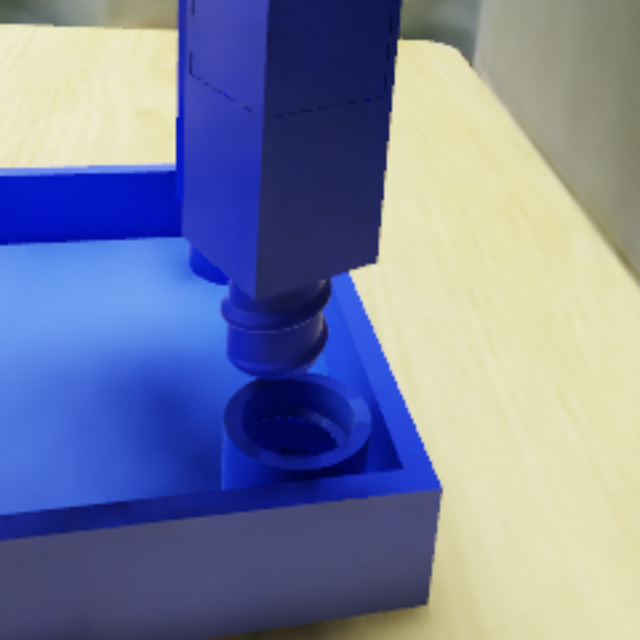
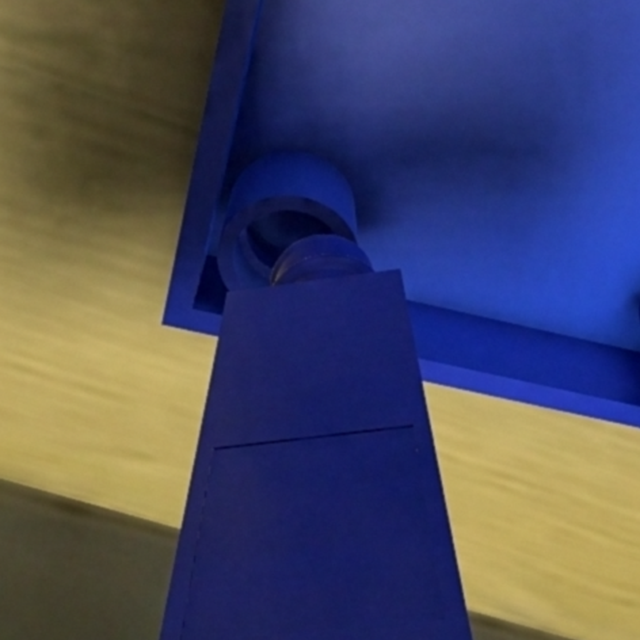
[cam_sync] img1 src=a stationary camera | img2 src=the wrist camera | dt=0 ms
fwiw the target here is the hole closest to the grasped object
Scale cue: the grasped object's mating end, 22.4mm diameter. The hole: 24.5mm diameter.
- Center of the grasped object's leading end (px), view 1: [272, 352]
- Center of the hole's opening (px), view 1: [298, 416]
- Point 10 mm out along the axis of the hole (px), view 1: [300, 377]
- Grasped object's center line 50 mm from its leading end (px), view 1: [284, 137]
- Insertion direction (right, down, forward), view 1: [-0.07, 0.95, 0.32]
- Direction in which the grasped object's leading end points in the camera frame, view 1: [-0.08, 0.95, 0.31]
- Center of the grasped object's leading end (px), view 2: [324, 275]
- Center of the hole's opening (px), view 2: [288, 259]
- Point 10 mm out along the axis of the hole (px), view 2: [286, 283]
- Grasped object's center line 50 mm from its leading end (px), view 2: [327, 455]
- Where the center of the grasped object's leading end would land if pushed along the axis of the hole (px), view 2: [323, 247]
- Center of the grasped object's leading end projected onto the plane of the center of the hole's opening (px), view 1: [270, 398]
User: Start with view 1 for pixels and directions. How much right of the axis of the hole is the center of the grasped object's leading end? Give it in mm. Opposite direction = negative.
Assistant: -6
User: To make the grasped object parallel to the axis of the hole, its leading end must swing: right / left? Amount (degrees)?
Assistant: 0°
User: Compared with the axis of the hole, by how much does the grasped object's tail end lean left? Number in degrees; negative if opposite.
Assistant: 0
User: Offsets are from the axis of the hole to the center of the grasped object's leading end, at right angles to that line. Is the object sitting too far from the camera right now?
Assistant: Yes
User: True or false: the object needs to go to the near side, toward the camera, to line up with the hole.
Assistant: True
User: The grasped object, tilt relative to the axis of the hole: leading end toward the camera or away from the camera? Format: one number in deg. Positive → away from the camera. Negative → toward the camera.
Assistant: 0
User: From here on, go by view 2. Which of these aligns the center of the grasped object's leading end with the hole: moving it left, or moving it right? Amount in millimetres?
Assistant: Left, 8 mm
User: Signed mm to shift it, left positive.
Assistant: 8 mm
